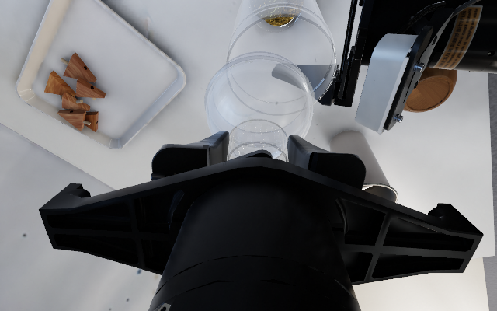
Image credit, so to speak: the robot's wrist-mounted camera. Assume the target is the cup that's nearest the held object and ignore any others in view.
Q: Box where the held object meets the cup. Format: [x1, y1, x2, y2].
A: [130, 0, 380, 250]
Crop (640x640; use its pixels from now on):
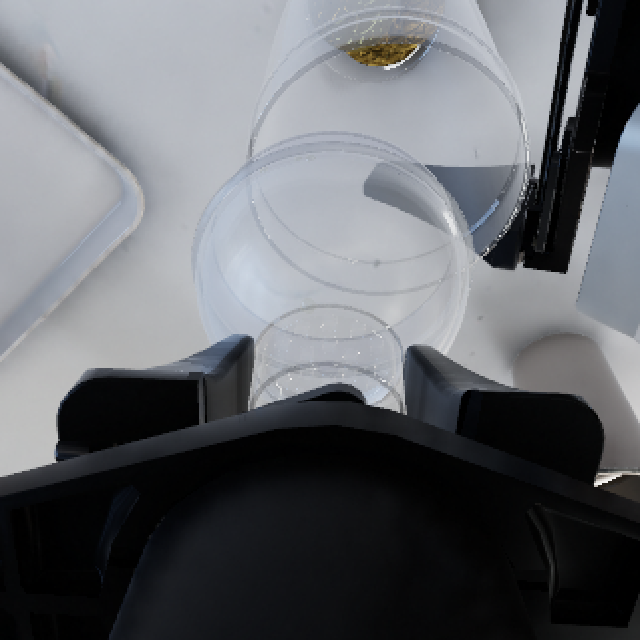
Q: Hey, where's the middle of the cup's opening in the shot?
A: [385, 186]
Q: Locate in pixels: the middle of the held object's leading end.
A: [332, 248]
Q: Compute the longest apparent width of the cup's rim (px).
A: 275
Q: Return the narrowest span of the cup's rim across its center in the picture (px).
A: 244
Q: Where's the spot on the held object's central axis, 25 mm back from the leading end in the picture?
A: [330, 296]
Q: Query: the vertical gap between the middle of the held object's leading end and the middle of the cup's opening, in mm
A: 2
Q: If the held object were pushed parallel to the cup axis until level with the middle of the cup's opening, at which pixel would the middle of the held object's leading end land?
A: [332, 244]
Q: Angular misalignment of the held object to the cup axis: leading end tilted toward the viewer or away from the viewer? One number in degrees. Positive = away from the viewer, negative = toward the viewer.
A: 1
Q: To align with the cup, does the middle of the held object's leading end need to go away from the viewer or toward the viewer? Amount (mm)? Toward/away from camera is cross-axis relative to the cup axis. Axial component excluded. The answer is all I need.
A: 20 mm toward
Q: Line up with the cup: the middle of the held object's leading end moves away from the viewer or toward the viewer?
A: toward
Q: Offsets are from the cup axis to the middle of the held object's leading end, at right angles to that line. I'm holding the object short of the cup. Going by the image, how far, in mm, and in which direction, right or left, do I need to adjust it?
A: 17 mm, right
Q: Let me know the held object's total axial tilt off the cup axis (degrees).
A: 1
